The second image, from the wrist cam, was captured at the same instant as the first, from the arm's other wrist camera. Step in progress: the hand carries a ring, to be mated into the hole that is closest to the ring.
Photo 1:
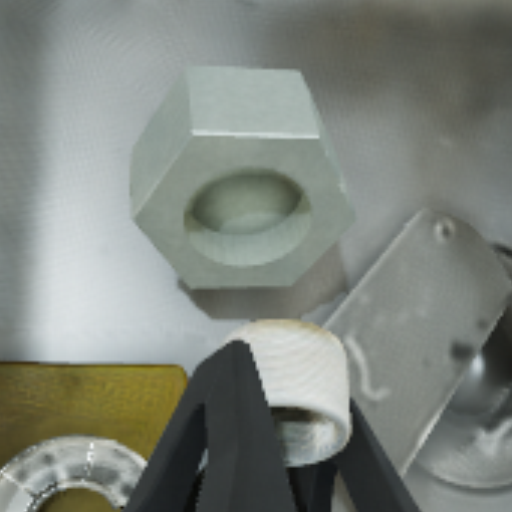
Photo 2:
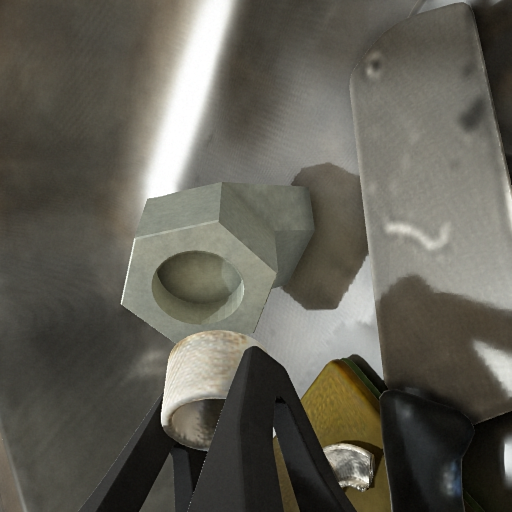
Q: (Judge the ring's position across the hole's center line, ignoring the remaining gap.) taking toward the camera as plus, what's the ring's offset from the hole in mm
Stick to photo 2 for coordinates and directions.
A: +2.7 mm
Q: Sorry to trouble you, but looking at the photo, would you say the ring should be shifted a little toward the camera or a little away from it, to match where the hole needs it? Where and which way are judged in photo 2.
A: away
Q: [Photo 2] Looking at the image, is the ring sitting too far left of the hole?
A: No
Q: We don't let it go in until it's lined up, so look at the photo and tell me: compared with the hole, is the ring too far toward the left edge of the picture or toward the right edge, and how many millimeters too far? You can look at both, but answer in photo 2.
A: Toward the right edge, 8.8 mm
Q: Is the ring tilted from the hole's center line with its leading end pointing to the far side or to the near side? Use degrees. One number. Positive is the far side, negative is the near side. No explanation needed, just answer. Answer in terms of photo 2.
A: -9
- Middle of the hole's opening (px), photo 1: (248, 220)
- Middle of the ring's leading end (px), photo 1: (281, 358)
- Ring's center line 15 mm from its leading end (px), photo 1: (280, 415)
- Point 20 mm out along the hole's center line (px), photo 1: (257, 277)
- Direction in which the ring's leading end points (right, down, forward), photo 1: [0.00, -0.79, 0.61]
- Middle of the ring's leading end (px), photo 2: (219, 361)
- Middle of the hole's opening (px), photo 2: (197, 289)
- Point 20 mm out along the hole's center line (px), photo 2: (193, 326)
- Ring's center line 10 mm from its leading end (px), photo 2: (218, 391)
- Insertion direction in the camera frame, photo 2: [-0.02, -0.55, 0.84]
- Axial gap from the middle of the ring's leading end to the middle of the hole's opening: 37.5 mm
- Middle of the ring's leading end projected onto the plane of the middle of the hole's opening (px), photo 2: (223, 285)
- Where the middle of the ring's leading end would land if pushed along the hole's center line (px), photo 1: (261, 244)
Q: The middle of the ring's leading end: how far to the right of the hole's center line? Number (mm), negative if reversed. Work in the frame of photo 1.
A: 2.4
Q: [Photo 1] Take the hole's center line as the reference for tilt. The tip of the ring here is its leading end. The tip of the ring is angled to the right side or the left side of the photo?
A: It is angled to the right side.
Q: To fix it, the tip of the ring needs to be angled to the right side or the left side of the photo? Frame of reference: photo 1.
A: It needs to be angled to the left side.
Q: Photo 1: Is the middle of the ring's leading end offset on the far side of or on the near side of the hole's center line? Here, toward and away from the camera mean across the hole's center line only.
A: Far side
